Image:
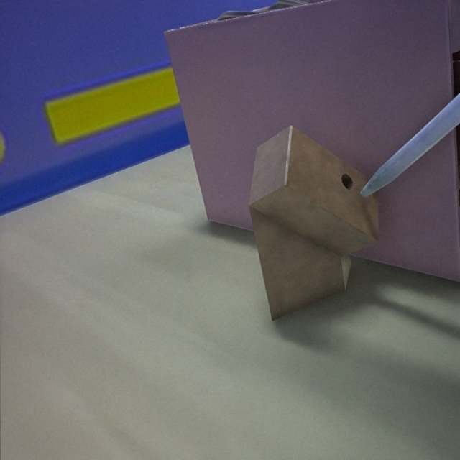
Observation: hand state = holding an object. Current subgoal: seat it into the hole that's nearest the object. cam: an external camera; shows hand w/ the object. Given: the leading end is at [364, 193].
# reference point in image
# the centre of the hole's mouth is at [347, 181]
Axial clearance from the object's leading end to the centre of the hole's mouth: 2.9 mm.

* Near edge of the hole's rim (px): [342, 184]
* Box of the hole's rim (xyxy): [341, 173, 353, 190]
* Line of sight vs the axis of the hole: 57°
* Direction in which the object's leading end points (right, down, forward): [-0.34, 0.44, 0.83]
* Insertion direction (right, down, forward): [-0.62, 0.33, 0.72]
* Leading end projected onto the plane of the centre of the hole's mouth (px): [358, 196]
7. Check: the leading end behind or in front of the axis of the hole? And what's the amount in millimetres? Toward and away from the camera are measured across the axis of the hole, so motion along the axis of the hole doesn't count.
2.1 mm behind
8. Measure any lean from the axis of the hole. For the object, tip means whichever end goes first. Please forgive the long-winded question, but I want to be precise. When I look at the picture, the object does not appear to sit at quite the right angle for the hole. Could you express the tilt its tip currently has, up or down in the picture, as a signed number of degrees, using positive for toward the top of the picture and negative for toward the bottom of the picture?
-13°
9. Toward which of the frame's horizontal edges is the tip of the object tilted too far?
Toward the bottom edge
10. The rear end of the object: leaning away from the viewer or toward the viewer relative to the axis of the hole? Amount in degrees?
14° toward
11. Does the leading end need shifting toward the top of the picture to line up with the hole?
Yes
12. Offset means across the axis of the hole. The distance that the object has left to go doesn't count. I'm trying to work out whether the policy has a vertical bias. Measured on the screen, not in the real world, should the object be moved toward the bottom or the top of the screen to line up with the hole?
Top
